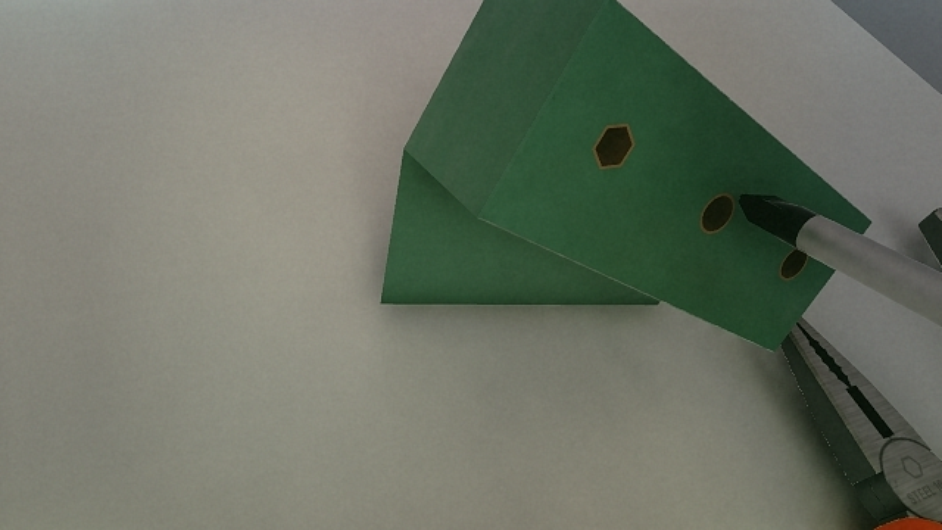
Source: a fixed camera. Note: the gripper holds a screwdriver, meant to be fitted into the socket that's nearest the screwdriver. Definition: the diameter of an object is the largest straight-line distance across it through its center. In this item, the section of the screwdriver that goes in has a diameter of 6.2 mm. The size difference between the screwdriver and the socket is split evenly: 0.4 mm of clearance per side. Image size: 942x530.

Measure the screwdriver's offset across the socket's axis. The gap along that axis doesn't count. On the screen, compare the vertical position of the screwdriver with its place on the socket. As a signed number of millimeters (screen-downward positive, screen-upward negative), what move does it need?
+4.3 mm
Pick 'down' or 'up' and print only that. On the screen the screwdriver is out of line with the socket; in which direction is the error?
up
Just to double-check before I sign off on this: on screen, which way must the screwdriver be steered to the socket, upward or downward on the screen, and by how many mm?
Downward, 4.3 mm
